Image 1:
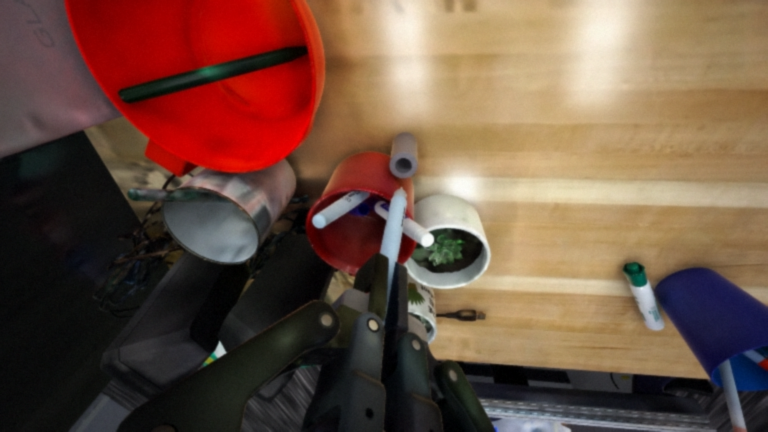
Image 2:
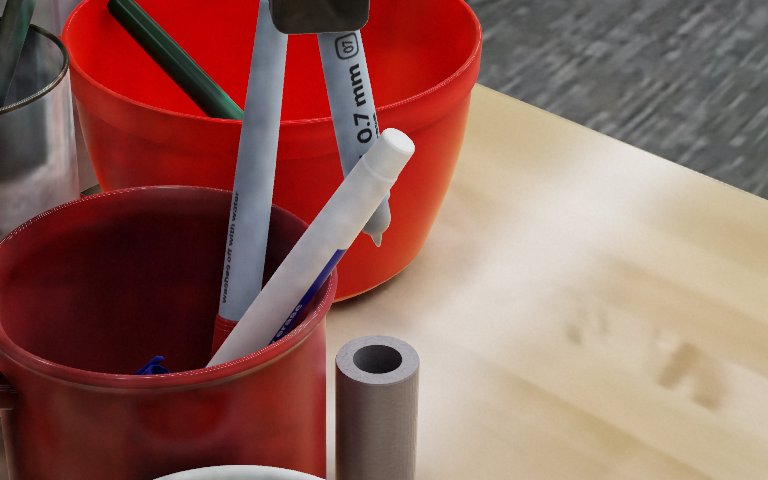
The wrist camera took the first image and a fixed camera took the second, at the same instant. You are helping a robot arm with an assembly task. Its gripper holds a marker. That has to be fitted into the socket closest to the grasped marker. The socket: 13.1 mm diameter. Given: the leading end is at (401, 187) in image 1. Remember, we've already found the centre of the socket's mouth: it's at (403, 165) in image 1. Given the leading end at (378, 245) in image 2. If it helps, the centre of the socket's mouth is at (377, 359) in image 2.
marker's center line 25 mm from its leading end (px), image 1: (396, 212)
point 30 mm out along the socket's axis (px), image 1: (402, 183)
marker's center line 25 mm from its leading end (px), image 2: (362, 163)
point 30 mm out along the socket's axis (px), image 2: (379, 263)
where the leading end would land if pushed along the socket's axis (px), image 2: (376, 358)
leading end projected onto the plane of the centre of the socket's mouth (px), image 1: (403, 165)
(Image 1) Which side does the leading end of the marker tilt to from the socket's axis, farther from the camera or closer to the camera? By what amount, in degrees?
9 degrees closer
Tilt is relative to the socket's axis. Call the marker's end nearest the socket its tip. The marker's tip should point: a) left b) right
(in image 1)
a
